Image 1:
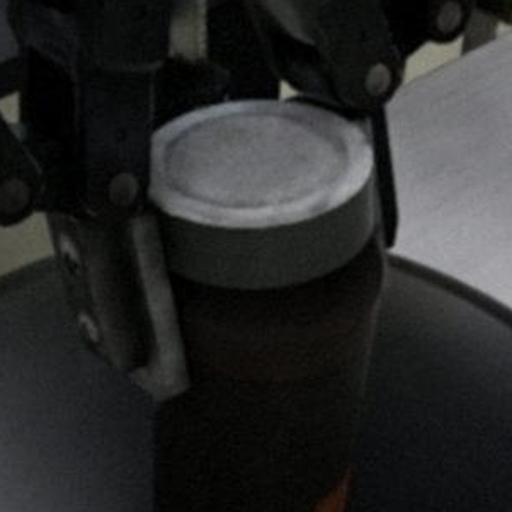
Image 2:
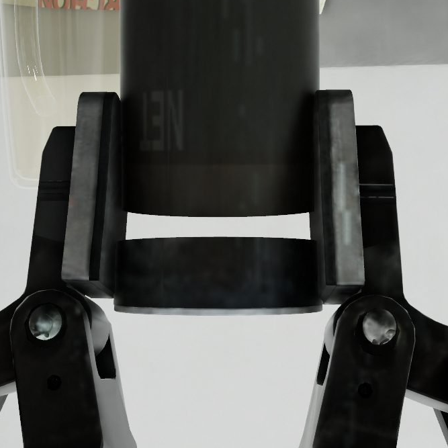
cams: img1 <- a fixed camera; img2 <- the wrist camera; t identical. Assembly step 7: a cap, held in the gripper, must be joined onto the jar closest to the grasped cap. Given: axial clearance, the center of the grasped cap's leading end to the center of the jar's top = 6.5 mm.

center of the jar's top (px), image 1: [269, 260]
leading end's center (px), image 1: [256, 220]
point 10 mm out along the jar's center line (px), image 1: [273, 218]
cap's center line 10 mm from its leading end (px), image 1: [254, 171]
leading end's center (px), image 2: [217, 242]
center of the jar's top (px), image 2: [220, 208]
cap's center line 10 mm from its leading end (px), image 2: [218, 294]
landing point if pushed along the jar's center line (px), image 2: [217, 210]
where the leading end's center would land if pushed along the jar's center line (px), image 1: [254, 247]
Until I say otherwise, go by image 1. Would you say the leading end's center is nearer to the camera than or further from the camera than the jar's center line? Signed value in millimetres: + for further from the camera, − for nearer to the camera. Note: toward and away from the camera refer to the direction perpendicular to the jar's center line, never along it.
3.0
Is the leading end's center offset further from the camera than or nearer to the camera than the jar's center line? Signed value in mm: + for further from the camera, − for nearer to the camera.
3.0
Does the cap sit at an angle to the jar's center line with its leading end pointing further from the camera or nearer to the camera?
nearer
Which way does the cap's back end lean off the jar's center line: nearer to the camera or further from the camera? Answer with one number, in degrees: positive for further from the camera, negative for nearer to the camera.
8
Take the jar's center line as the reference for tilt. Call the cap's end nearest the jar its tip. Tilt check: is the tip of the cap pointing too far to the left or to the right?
right
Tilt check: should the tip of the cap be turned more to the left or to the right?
left
